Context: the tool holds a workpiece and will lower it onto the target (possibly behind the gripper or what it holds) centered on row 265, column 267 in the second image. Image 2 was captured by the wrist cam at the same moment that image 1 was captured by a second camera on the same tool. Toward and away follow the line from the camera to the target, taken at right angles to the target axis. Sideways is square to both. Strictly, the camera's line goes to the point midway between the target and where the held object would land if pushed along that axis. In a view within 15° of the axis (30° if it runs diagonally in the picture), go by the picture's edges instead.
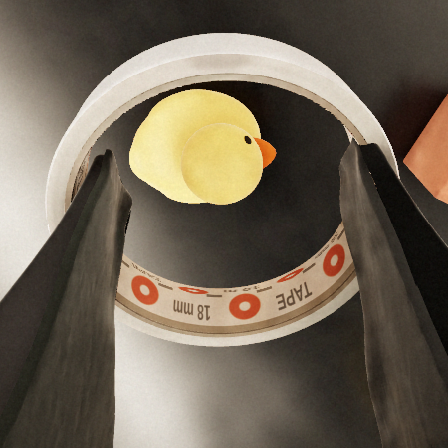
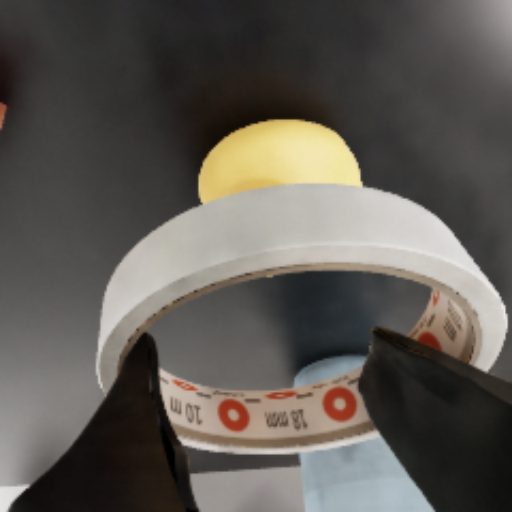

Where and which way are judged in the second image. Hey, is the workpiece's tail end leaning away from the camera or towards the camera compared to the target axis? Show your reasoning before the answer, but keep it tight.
Leading end at (270, 317)
10 mm back along its center line: (278, 350)
If it were straight, that would be at (278, 352)
The difference has a component of 1.8 px towards the camera
At about 1.85 px/mm, that's 1.8 / 1.85 = 1.0 mm
Its tail end leans asin(1.0 / 10) = 6° that way, so its leading end points away from the camera
So: Towards
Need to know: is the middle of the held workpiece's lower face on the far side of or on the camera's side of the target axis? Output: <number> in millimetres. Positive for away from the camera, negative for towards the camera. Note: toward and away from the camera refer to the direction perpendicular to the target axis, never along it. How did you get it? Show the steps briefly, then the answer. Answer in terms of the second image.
The second image: leading end at (270, 317), target at (267, 265)
The first image: leading end at (224, 187), target at (222, 180)
Let g be the gap along the axis, d the offset away from the second image's camera, and s the offset to the right in the second image
s ≈ -2.2 mm
In the second image it looks 13.6 mm out along the axis: 0.81 g + 0.59 d + 0.01 s = 13.6
In the first image it looks 2.3 mm out along the axis: 0.43 g - 0.83 d + 0.36 s = 2.3
Solving: g = 14.2 mm, d = 3.6 mm
So: 3.6
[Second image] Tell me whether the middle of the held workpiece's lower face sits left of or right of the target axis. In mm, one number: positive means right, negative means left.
-2.2
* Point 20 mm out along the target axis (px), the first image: (224, 210)
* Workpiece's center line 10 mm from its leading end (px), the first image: (226, 207)
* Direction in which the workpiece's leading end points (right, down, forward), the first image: [-0.08, -0.45, 0.89]
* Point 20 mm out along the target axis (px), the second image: (282, 329)
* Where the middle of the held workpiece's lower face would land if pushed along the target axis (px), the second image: (261, 274)
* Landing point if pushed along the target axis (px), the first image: (223, 167)
